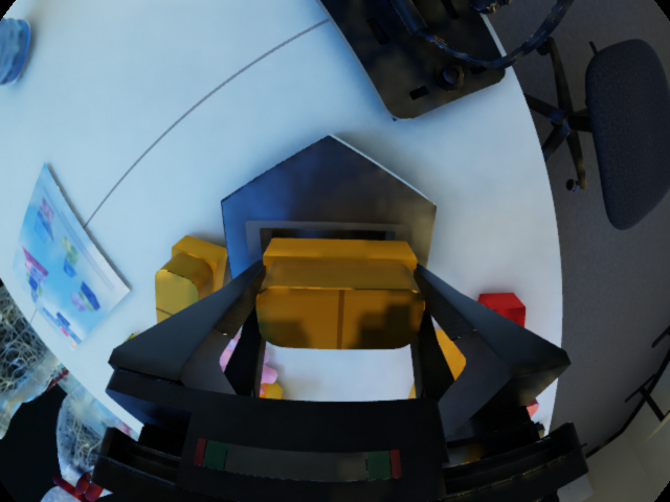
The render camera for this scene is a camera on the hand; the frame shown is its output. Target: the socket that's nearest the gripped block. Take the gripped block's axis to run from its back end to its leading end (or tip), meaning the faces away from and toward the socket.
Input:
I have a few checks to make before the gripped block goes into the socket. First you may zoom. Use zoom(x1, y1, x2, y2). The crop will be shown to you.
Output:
zoom(220, 110, 480, 370)
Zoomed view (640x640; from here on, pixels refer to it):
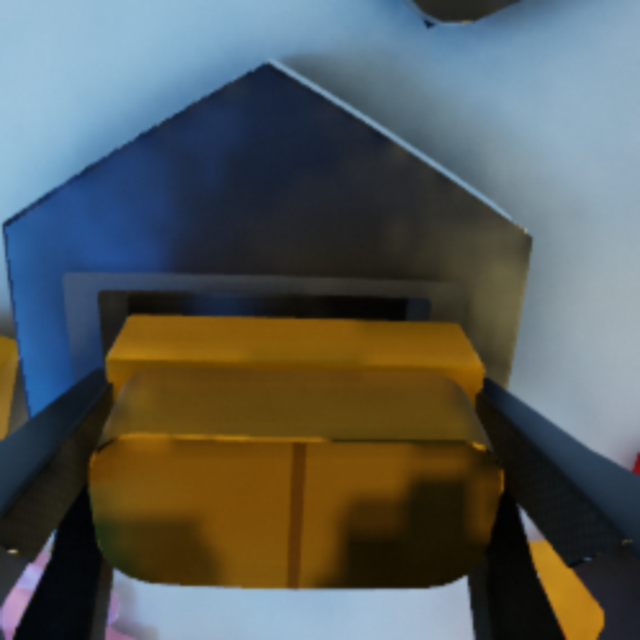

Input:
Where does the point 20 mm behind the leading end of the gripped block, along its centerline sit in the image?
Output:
(294, 448)

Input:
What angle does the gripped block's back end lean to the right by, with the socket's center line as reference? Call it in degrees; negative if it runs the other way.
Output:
+1

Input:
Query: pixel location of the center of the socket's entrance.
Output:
(262, 369)

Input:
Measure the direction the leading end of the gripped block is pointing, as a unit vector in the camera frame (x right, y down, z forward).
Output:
[0.00, -0.42, 0.91]

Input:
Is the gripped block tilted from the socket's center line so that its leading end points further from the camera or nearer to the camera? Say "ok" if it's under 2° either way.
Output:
ok

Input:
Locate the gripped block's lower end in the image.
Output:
(292, 391)

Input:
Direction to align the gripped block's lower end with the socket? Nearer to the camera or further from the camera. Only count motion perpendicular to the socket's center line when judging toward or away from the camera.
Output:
Nearer

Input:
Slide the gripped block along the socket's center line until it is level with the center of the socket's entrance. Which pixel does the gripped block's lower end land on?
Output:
(292, 384)

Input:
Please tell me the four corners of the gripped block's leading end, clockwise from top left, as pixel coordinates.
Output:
(127, 313), (460, 322), (439, 459), (138, 453)

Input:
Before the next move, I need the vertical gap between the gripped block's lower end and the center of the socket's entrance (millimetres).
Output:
3.2 mm

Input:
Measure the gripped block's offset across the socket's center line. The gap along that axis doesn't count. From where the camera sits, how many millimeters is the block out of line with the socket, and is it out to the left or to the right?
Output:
6.0 mm, to the right

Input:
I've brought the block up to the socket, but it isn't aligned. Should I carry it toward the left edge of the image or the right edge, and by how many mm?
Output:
The left edge, 6.0 mm

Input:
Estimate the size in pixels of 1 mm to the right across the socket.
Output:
5.1
